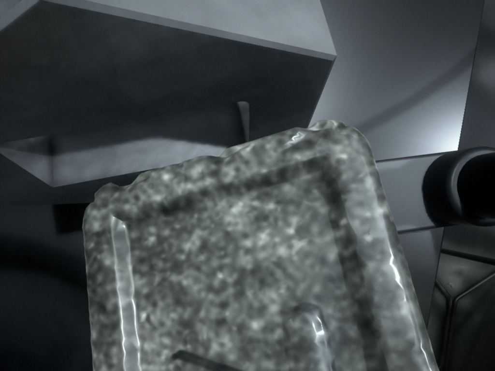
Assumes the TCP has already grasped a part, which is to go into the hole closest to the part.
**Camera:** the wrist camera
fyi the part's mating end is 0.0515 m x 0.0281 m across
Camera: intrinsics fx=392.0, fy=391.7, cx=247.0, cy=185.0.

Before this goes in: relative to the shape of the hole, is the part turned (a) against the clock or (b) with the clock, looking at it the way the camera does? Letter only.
a

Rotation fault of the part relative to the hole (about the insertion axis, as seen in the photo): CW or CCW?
CCW

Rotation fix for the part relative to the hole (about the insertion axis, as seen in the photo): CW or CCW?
CW

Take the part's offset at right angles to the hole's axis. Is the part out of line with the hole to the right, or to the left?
right

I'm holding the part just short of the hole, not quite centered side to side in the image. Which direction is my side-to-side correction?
Leftward.

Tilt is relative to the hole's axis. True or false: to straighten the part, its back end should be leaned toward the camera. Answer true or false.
false

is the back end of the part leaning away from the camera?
no

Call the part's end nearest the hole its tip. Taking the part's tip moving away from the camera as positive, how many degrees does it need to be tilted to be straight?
-2°

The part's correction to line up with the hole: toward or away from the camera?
Away
